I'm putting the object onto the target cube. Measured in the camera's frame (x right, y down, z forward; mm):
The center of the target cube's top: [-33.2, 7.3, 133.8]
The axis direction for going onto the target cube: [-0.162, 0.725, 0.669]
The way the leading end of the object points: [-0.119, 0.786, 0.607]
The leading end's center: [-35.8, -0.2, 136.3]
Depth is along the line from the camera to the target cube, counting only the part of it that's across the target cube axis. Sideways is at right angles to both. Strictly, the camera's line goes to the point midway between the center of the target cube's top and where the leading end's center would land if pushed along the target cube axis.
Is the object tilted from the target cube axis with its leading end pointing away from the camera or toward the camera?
Toward
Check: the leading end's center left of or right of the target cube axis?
Left
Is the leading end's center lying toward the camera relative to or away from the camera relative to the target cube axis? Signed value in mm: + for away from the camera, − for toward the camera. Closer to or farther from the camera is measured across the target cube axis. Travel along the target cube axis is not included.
7
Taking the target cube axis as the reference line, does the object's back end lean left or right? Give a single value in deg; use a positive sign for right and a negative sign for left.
-1
